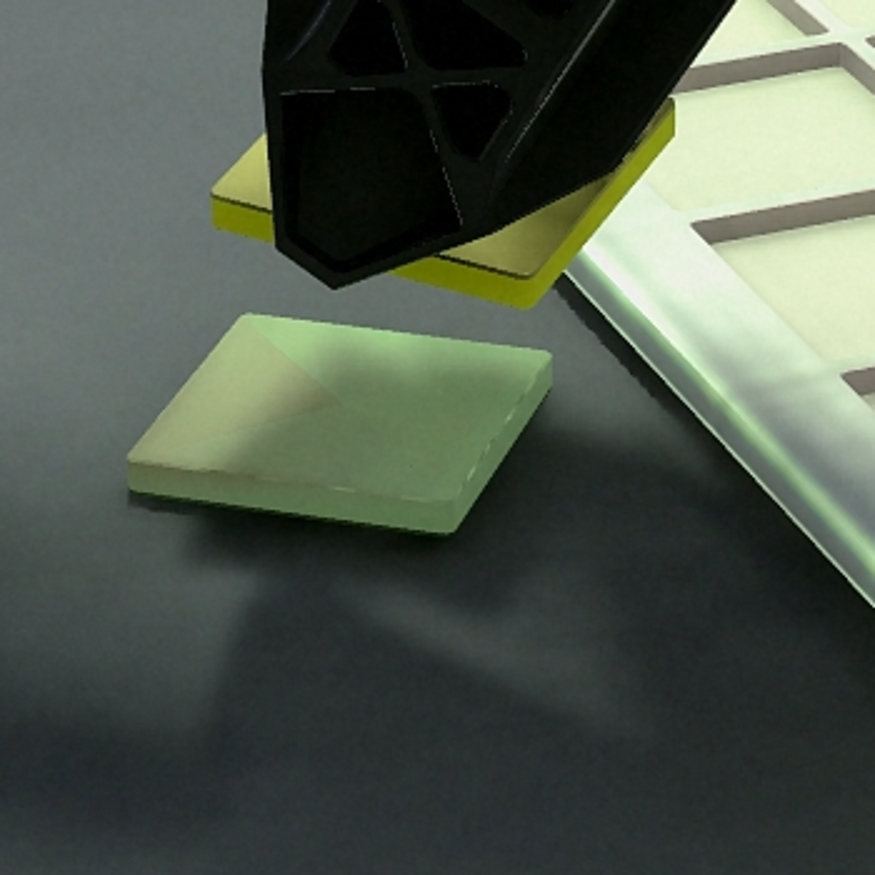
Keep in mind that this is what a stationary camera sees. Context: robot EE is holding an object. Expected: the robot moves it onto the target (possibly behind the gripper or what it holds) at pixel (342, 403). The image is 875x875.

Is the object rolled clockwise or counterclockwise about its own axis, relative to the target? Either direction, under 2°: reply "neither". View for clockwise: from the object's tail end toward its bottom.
Clockwise
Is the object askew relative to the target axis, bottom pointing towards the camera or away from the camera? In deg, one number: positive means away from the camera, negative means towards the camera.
+8.7
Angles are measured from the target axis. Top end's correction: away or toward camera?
away
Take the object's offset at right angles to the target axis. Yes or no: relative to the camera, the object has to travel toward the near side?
No
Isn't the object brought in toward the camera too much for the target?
Yes
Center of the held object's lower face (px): [446, 179]
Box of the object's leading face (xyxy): [208, 56, 678, 313]
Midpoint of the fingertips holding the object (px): [412, 161]
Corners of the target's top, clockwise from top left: [241, 310], [555, 349], [452, 504], [121, 459]
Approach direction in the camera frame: [0.03, 0.88, 0.48]
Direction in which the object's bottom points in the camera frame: [0.02, 0.80, 0.60]
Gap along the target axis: 2.08 cm
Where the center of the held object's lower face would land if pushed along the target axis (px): [452, 423]
